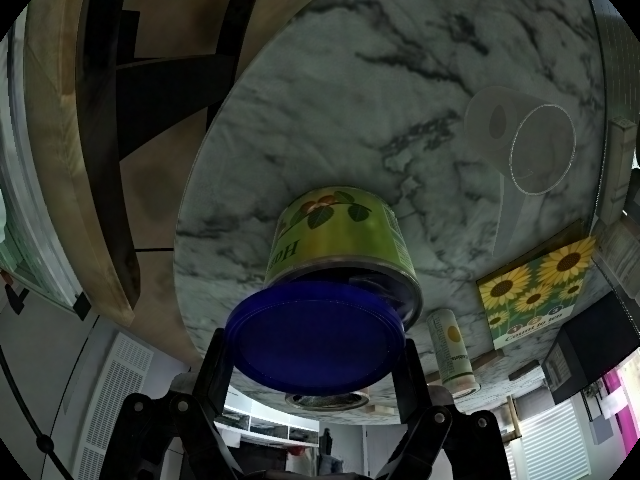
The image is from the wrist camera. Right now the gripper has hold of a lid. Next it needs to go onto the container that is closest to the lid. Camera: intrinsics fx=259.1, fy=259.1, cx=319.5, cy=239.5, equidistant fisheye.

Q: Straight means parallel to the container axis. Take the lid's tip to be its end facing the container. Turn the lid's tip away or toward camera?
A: toward
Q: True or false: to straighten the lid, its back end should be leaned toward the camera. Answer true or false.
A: false
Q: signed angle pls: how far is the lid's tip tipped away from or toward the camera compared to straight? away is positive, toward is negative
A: +8°
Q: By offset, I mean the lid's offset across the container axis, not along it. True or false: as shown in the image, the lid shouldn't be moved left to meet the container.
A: True
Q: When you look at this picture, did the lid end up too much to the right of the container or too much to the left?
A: left
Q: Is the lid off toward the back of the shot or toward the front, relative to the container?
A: Toward the back
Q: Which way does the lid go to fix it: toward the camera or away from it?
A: Toward the camera, 4.1 mm.
